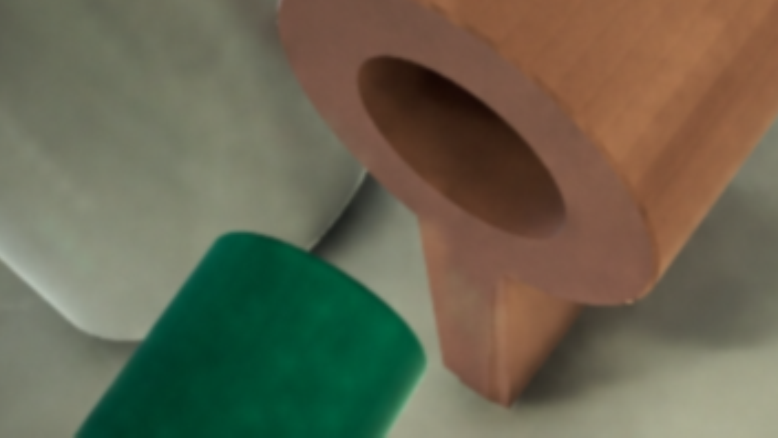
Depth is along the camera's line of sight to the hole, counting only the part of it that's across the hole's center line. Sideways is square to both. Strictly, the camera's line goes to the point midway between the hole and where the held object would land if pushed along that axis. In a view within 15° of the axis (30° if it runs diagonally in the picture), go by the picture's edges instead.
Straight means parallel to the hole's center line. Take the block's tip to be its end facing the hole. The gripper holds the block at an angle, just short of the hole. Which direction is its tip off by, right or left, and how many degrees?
Left, 7 degrees
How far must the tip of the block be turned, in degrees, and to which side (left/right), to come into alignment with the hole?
7 degrees, right
